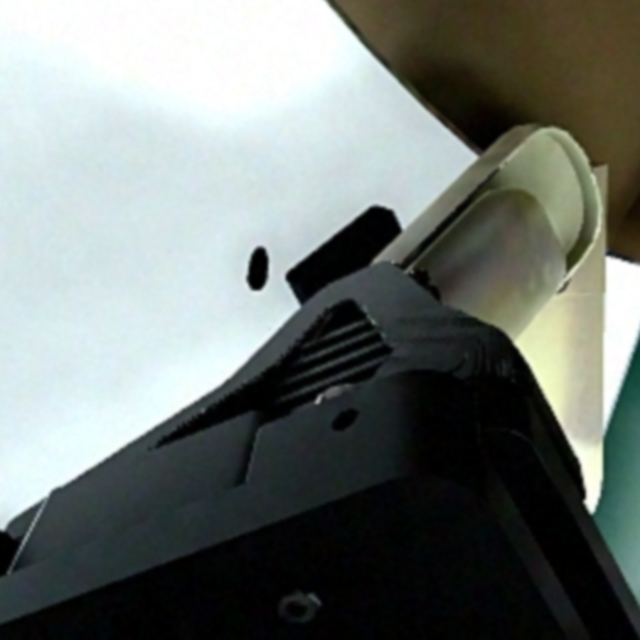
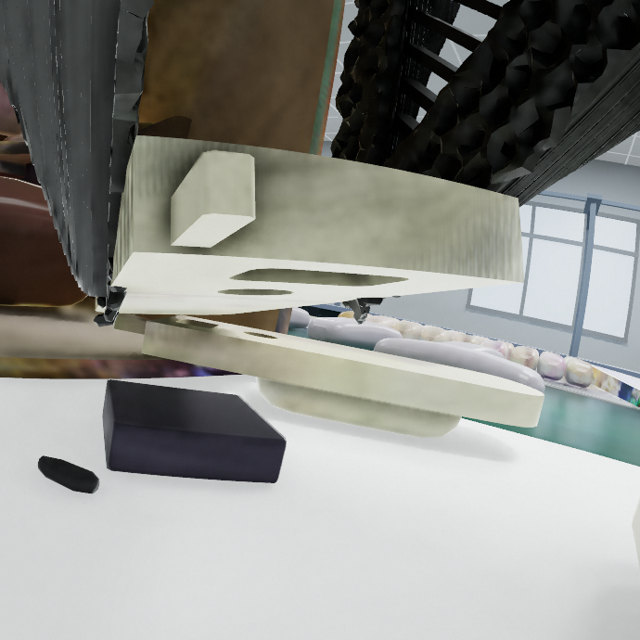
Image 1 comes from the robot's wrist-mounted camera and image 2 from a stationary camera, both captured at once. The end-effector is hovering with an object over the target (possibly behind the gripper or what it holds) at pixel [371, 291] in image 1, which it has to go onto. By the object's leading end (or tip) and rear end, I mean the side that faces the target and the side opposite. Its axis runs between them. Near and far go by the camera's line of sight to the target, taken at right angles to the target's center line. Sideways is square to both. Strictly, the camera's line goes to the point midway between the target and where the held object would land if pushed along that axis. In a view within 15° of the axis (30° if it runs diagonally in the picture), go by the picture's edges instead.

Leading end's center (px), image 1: [419, 316]
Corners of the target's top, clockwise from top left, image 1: [297, 284], [395, 207], [437, 297], [348, 374]
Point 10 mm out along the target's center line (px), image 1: [399, 304]
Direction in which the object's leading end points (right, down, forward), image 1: [-0.66, -0.01, 0.75]
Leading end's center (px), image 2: [209, 302]
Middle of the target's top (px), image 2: [187, 406]
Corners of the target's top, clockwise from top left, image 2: [105, 377], [238, 393], [292, 441], [111, 424]
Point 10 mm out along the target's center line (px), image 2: [198, 345]
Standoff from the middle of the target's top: 16.9 mm
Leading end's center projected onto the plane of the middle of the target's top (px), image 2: [191, 407]
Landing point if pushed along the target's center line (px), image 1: [372, 294]
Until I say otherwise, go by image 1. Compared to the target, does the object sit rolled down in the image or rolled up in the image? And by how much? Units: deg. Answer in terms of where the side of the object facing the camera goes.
Down, 1°
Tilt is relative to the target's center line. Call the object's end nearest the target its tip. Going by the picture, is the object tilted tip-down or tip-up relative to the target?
tip-down
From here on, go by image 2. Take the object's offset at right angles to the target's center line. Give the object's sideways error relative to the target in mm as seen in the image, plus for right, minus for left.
+0.7 mm
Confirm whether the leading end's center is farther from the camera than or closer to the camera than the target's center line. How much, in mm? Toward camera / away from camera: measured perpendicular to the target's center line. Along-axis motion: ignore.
Closer, 0.1 mm
